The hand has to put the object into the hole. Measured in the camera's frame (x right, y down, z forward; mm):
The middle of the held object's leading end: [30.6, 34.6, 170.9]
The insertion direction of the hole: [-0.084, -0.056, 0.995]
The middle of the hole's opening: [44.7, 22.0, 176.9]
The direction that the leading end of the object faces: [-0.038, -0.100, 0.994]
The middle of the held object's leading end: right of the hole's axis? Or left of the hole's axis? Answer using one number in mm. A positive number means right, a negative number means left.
-15
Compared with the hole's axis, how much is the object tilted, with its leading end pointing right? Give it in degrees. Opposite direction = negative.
3
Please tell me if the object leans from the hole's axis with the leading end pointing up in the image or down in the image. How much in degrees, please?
3° up
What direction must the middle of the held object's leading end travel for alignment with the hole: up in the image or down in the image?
Up
